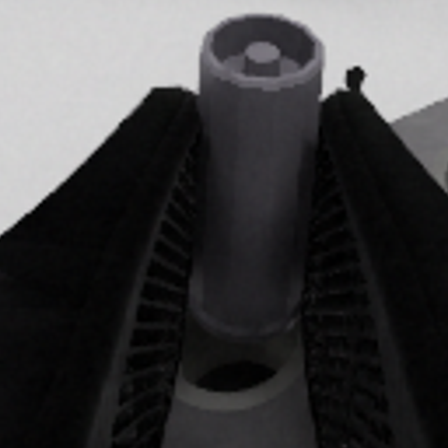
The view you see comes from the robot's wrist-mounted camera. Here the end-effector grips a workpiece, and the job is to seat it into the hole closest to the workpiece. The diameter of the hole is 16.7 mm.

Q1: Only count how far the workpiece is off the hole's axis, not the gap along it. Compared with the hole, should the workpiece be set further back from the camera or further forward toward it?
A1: Further forward
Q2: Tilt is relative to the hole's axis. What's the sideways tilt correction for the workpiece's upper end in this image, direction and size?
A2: Left, 5°
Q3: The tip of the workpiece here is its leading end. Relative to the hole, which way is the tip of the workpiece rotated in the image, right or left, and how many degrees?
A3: Left, 5 degrees
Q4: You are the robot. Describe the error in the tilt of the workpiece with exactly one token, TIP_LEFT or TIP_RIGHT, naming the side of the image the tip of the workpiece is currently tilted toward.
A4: TIP_LEFT
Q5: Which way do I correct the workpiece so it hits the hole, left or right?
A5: left
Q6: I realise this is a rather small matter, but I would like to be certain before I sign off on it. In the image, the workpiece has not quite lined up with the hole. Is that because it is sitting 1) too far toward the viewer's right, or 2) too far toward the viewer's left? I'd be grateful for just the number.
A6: 1
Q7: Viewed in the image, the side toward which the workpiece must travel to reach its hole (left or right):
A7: Left
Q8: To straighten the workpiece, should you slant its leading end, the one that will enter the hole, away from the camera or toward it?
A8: away
